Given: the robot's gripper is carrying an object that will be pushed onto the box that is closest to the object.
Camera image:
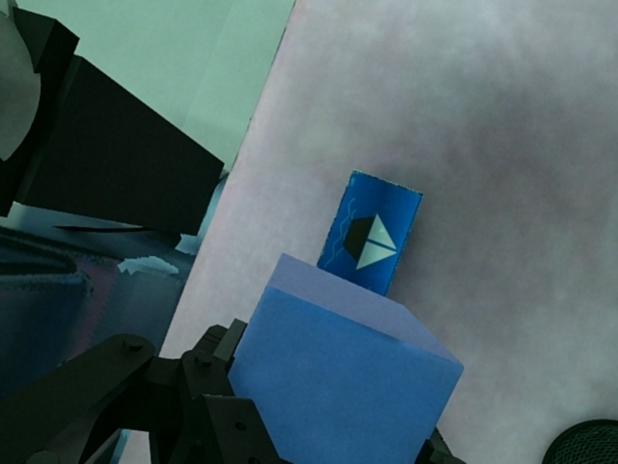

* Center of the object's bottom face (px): (315, 338)
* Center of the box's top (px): (324, 348)
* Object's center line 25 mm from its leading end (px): (317, 360)
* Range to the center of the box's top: 21.7 cm
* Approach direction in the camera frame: [0.15, 0.10, 0.98]
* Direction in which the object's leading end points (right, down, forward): [-0.01, -0.08, 1.00]
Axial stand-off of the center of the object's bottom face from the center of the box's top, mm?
Can't tell exactly when looking along the axis: roughly 13 to 36 mm. A side view would help.
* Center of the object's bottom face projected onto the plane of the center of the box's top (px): (320, 330)
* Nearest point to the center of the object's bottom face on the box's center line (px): (319, 359)
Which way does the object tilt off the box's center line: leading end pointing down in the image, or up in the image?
Up
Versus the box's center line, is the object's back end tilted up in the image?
No
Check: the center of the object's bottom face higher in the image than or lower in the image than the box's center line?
Higher
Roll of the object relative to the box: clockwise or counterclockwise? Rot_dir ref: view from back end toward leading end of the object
Clockwise
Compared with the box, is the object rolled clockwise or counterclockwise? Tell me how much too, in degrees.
5.2 deg clockwise
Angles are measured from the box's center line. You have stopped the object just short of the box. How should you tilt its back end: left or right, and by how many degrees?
Left, 8.8°
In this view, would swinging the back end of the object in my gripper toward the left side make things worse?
No
